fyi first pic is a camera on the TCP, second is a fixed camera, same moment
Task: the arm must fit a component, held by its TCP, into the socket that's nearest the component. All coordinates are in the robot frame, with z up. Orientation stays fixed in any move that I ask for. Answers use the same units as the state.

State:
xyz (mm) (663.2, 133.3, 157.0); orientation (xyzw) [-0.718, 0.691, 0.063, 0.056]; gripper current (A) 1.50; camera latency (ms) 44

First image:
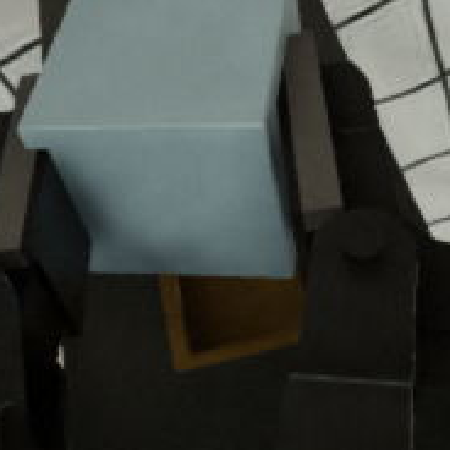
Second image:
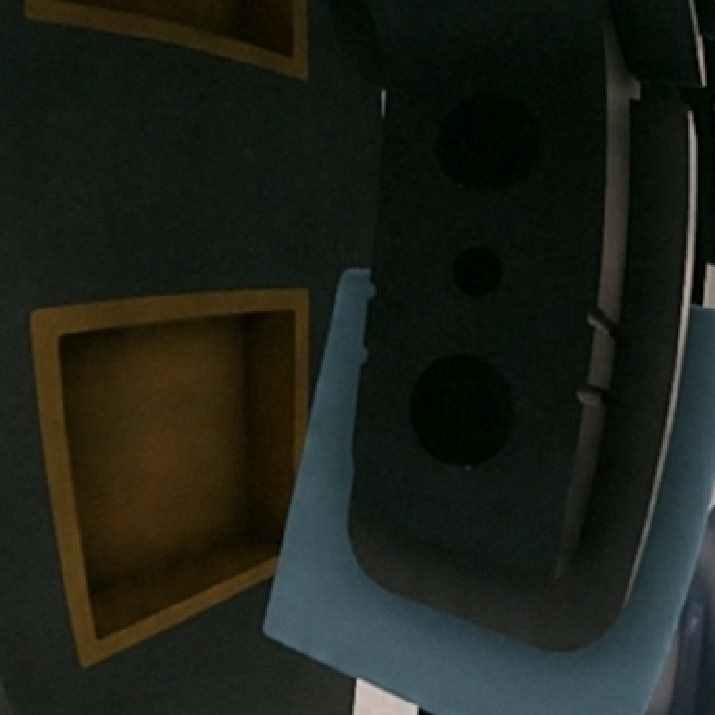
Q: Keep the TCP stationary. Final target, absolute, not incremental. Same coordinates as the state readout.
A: (663.2, 133.3, 157.0)

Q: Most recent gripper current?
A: 1.50 A
